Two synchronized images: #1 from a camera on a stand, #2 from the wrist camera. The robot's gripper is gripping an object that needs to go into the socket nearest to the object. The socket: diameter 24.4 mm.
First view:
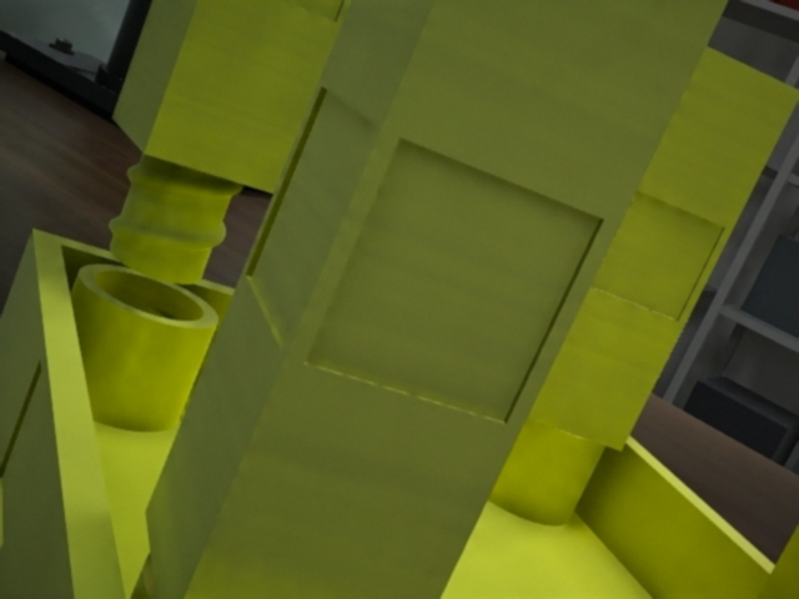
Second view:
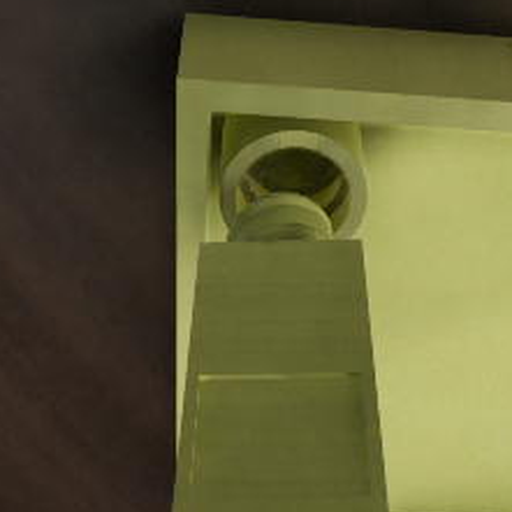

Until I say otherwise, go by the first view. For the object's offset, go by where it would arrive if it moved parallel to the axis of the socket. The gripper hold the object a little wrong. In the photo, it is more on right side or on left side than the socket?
Left side
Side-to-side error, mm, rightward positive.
-1.3 mm
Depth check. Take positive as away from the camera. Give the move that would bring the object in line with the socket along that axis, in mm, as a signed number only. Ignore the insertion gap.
+3.4
